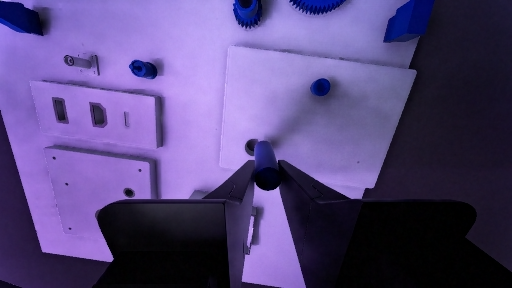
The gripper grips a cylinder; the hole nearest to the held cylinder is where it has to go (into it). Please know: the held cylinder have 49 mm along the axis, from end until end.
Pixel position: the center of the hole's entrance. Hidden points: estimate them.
(253, 147)

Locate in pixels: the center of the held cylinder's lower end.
(263, 148)

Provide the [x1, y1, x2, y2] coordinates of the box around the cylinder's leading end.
[254, 140, 272, 157]

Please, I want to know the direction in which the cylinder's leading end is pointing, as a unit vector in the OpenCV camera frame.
[-0.01, -0.33, 0.94]

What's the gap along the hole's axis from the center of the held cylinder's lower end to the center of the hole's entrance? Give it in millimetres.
Hard to tell from this far: about 0 to 16 mm. A closer look would help.

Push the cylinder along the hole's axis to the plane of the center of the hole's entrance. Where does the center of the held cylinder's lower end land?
(263, 146)

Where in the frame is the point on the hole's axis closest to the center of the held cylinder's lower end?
(253, 150)

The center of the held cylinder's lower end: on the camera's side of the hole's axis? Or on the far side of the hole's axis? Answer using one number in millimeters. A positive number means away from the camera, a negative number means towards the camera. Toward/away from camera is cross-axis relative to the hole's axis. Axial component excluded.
-2.5

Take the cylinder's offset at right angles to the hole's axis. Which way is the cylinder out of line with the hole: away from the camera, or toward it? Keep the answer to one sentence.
It is out of line toward the camera.

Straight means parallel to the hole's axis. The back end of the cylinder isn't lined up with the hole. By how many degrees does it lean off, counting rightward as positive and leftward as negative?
+4°

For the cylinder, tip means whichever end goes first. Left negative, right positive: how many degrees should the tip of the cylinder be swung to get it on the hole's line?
4°
